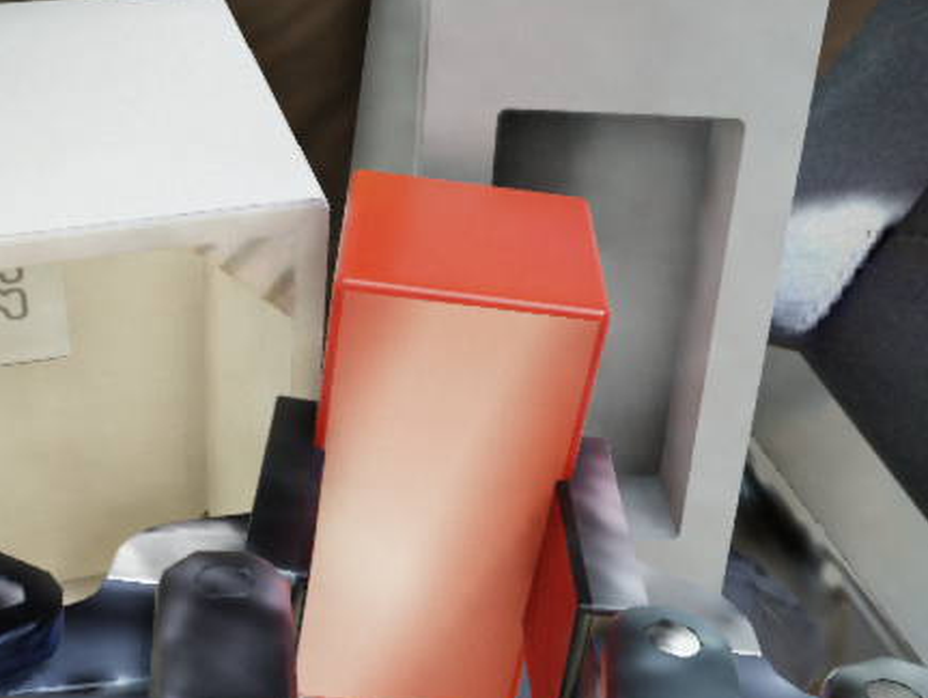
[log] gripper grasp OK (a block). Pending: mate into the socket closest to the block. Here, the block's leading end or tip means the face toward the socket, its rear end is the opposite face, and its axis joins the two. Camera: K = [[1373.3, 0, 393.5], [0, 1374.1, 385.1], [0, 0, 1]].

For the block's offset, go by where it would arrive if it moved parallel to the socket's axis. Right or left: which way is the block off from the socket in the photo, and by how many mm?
Left, 21.9 mm

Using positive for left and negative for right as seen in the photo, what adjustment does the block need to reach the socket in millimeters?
-21.9 mm

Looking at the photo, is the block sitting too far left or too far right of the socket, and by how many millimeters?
Too far left, 21.9 mm

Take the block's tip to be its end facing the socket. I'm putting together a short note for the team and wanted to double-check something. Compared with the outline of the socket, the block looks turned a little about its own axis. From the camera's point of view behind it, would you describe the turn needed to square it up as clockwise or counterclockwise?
Counterclockwise

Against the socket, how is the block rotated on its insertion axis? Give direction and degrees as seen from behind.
Clockwise 5°

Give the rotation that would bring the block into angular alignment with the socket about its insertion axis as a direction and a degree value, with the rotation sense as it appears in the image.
anticlockwise 5 deg

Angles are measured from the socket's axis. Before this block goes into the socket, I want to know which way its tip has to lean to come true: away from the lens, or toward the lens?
Away from the lens

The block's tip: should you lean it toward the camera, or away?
away

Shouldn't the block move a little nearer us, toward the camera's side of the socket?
Yes

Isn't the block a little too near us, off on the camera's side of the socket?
No

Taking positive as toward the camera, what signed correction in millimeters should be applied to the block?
+1.8 mm
